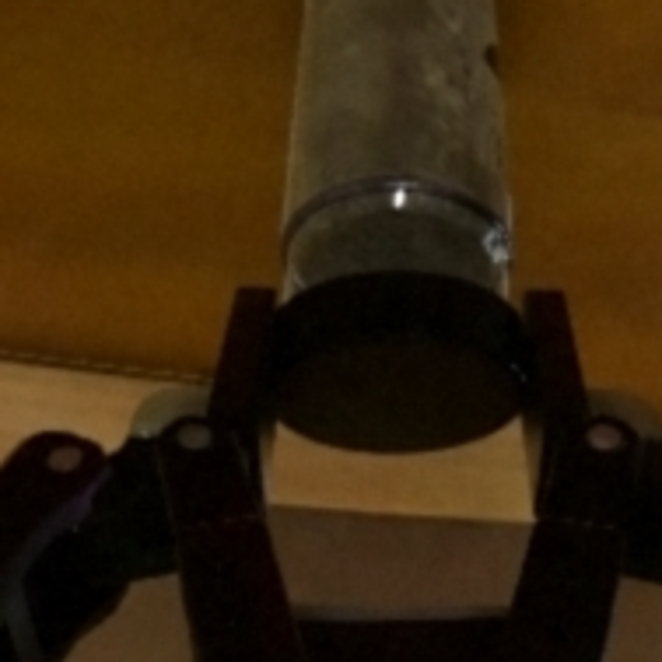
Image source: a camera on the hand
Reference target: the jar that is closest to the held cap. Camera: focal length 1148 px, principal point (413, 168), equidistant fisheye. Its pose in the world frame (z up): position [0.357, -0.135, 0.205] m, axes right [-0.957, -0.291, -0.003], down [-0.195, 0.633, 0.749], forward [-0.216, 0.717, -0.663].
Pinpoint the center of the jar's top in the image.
(395, 310)

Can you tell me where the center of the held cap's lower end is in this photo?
(395, 339)

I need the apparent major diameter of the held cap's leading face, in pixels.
258 px

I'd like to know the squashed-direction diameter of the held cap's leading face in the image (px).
127 px

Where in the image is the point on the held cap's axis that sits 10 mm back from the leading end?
(396, 390)

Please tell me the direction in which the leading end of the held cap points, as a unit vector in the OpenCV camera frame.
[-0.02, -0.79, 0.61]

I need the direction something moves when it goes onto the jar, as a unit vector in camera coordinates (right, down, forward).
[0.00, -0.75, 0.66]

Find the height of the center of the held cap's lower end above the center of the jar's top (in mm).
7.7 mm

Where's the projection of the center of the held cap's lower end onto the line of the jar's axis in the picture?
(395, 346)

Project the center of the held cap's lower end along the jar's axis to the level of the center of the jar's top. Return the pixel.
(396, 302)

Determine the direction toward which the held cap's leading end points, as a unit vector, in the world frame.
[0.04, -0.05, -1.00]

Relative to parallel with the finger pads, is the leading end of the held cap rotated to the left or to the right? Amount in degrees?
left, 1°

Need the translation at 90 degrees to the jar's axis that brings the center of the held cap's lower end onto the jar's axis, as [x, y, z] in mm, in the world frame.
[-0.6, 2.3, 0.0]

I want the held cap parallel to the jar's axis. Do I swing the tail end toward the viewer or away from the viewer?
toward

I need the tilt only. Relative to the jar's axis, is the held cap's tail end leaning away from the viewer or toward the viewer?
away

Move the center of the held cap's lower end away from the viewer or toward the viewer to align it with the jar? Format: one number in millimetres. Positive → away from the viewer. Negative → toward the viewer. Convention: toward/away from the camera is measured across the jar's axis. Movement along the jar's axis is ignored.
2.4

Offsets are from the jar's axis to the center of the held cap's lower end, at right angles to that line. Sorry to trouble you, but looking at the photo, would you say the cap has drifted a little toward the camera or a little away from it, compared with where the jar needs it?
toward

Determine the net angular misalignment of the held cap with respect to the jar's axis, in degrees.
4°
